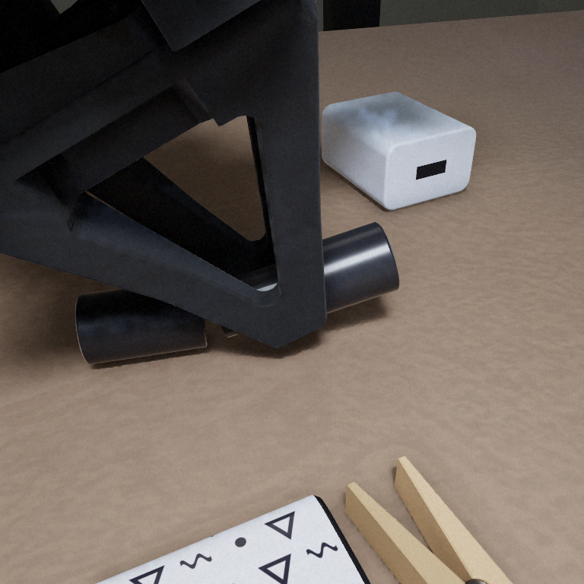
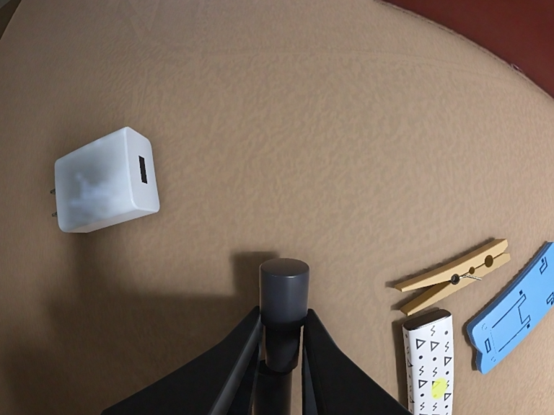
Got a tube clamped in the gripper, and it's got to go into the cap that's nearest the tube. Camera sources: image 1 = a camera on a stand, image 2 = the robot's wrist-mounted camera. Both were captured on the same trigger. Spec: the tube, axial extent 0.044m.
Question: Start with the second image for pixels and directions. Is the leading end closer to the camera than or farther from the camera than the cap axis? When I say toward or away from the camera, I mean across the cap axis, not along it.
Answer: Closer

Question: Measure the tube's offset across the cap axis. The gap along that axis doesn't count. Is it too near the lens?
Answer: Yes

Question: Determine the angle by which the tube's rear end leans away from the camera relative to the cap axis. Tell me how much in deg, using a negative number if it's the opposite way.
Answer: -14

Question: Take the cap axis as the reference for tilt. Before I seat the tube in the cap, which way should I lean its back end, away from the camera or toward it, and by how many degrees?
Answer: Away from the camera, by 14 degrees.
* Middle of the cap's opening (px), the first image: [202, 312]
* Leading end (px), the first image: [219, 311]
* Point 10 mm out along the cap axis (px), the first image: [241, 306]
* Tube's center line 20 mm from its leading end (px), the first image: [296, 285]
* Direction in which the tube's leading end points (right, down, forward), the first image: [-0.95, 0.32, 0.02]
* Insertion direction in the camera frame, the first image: [-0.98, 0.14, -0.14]
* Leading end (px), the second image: [282, 361]
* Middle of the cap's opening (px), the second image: [272, 366]
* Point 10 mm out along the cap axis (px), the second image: [272, 346]
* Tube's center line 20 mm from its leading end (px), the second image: [283, 322]
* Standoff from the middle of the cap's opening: 4 mm
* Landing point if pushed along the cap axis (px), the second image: [281, 370]
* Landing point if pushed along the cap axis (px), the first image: [202, 313]
